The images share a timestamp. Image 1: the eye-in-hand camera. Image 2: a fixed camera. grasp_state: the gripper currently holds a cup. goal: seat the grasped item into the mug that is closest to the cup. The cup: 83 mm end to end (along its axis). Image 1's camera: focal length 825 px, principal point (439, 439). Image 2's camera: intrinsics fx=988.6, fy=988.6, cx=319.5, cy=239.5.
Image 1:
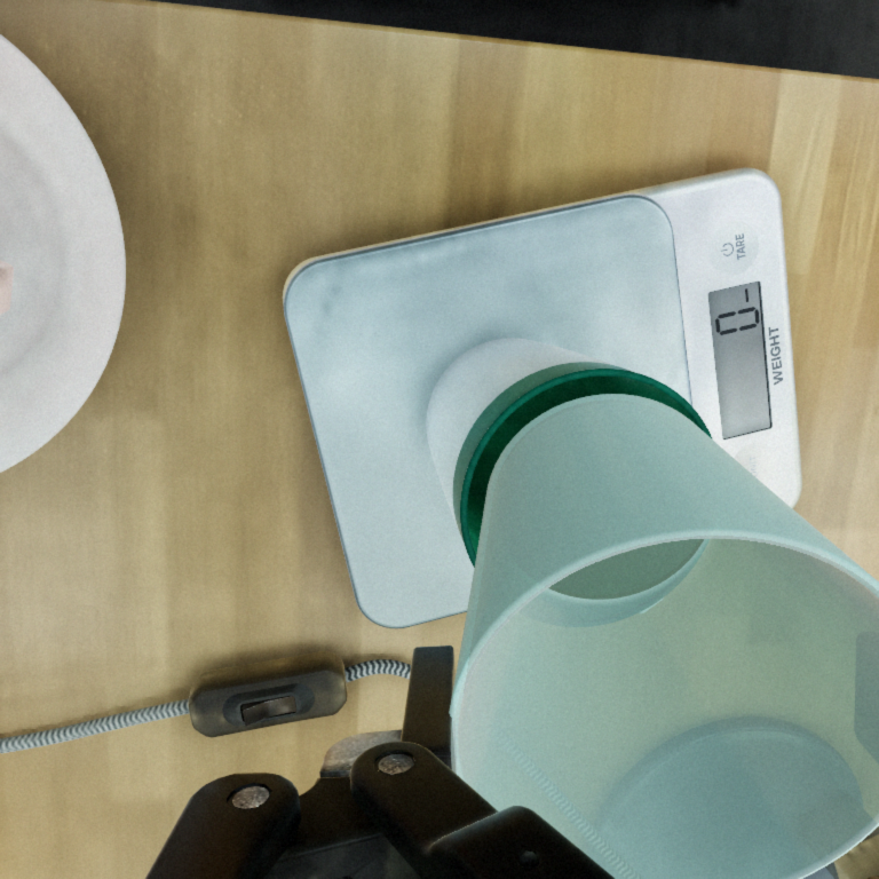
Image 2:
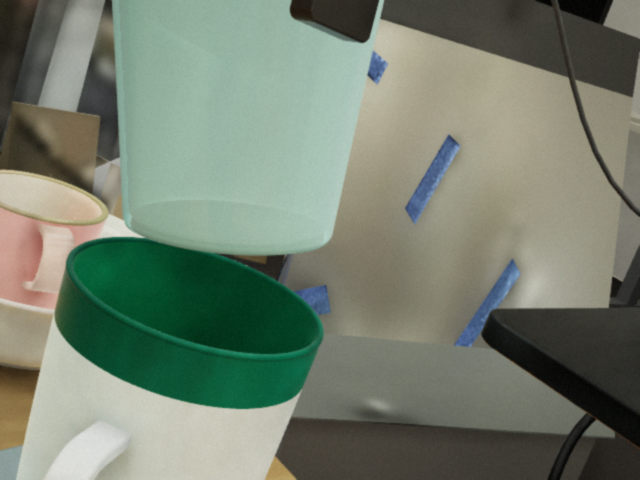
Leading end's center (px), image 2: (228, 230)
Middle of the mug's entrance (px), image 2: (199, 291)

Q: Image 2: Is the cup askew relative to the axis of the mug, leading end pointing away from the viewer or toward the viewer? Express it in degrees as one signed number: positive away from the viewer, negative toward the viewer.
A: -3

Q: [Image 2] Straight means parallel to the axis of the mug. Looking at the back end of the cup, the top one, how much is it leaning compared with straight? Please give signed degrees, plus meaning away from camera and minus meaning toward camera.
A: +3°
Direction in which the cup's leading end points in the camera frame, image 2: [-0.10, 0.97, 0.23]
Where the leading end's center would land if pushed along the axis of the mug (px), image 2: (210, 285)
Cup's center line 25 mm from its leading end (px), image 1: (621, 553)
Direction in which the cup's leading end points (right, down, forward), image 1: [0.02, -0.39, 0.92]
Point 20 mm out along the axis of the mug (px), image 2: (220, 226)
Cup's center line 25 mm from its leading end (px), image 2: (235, 142)
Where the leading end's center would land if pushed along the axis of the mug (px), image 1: (580, 481)
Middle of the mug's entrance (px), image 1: (594, 504)
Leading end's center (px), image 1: (603, 501)

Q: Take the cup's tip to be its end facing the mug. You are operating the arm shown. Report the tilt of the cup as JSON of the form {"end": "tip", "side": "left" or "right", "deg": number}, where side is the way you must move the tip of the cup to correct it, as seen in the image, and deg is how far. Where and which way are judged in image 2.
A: {"end": "tip", "side": "left", "deg": 13}
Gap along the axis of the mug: 17.4 mm

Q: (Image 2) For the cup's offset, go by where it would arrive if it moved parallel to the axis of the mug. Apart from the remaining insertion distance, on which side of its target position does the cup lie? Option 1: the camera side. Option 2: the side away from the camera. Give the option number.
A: 2

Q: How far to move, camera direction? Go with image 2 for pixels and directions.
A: 7.6 mm toward the camera.
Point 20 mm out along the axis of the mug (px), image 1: (621, 530)
